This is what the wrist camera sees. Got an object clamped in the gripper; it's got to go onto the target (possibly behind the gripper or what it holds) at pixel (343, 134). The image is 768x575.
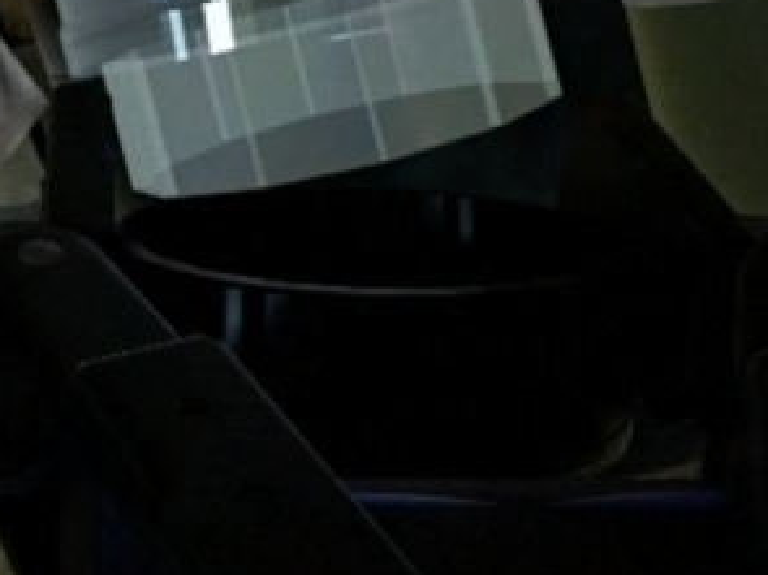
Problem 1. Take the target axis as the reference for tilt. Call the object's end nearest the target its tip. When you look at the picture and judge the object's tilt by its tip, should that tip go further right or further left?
The tip should go further left.

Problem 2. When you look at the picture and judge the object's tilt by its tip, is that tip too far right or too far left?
The tip is too far right.

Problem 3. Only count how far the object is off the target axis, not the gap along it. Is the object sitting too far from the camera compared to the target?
No
